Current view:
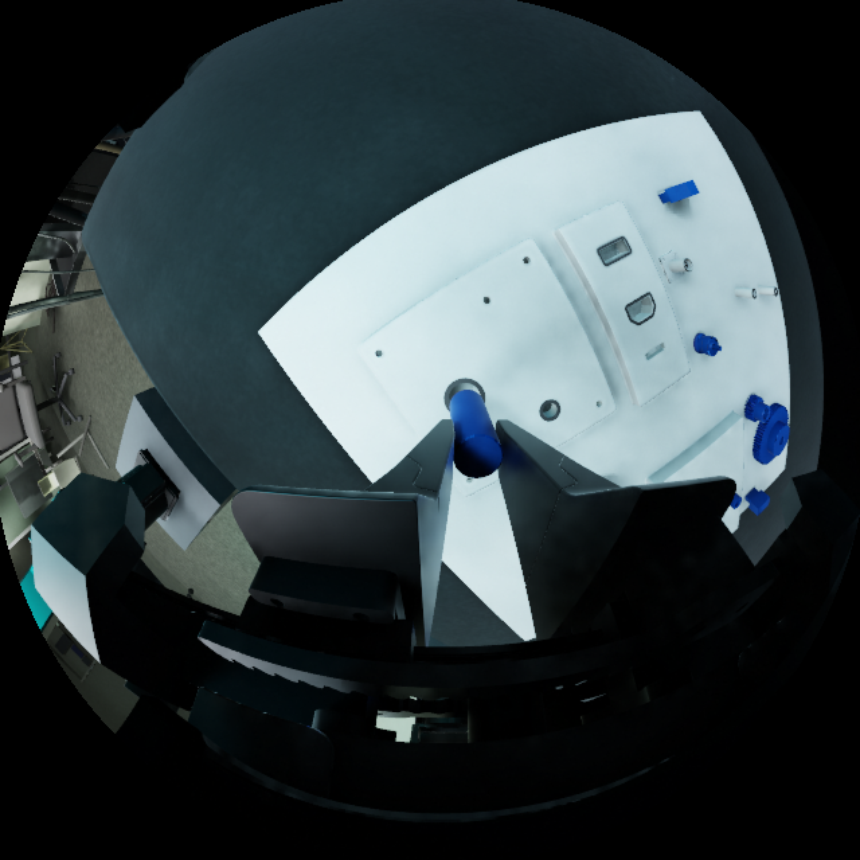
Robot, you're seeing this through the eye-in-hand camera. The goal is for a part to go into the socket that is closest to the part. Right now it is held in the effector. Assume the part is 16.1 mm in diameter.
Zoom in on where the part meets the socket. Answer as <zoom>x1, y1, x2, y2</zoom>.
<zoom>380, 350, 520, 490</zoom>
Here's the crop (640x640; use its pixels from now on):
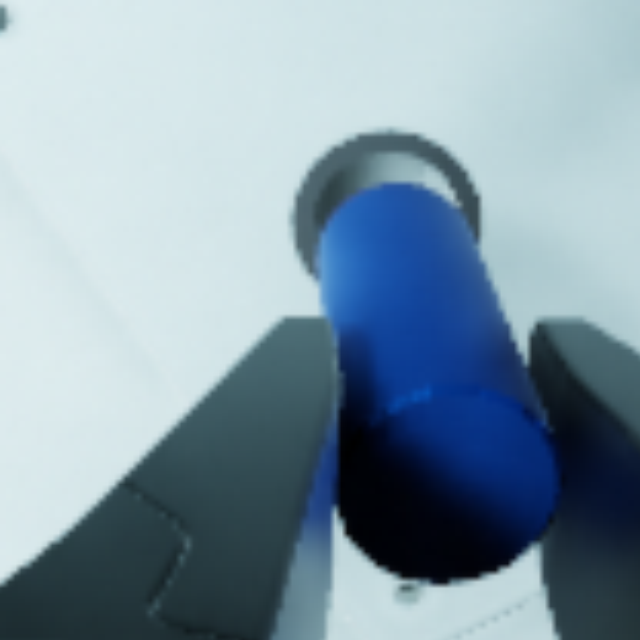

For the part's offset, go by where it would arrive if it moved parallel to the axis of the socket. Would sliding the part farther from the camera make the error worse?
No

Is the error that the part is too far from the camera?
No
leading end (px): [396, 256]
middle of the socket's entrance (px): [386, 222]
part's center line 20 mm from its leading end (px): [414, 331]
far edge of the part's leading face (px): [412, 326]
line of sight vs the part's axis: 20 deg
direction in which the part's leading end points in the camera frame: [0.04, -0.41, 0.91]
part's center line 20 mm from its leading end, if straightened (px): [411, 325]
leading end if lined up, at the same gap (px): [399, 280]
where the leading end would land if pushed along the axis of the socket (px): [383, 201]
